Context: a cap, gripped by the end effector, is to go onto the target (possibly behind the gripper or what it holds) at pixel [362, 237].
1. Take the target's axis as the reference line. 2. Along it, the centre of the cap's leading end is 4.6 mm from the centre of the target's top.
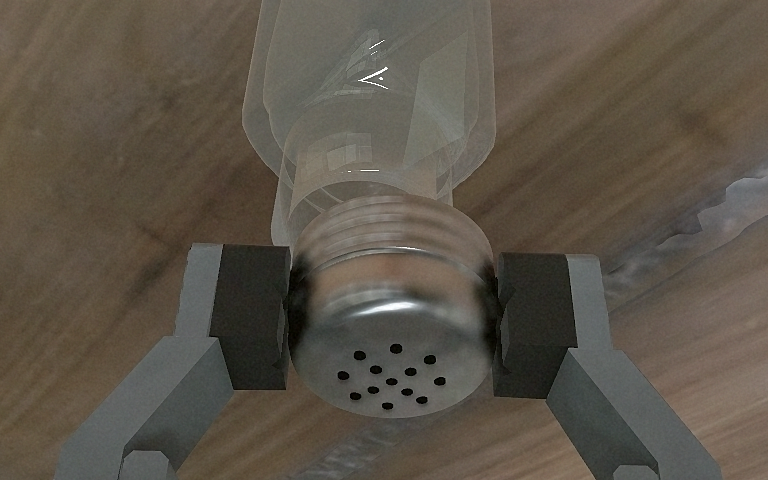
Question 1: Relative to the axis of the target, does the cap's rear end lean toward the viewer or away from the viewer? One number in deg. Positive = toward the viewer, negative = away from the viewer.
0

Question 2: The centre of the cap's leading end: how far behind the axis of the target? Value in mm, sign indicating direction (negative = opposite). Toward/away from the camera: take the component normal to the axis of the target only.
2.0

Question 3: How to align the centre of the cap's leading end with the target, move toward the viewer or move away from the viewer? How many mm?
2.0 mm toward

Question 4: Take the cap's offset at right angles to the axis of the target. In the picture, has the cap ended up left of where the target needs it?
No

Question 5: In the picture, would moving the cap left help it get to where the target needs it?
Yes

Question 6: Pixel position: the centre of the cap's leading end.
(392, 267)

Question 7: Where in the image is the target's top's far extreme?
(360, 297)

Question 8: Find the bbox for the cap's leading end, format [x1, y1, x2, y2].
[292, 193, 493, 330]

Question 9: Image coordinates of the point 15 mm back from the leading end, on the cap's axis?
(392, 340)

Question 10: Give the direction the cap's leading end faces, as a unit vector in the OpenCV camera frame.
[0.01, -0.71, 0.70]

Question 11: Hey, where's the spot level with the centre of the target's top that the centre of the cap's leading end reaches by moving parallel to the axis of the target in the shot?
(393, 247)

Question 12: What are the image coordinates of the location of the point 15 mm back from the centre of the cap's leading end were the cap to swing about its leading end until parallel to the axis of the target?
(390, 340)
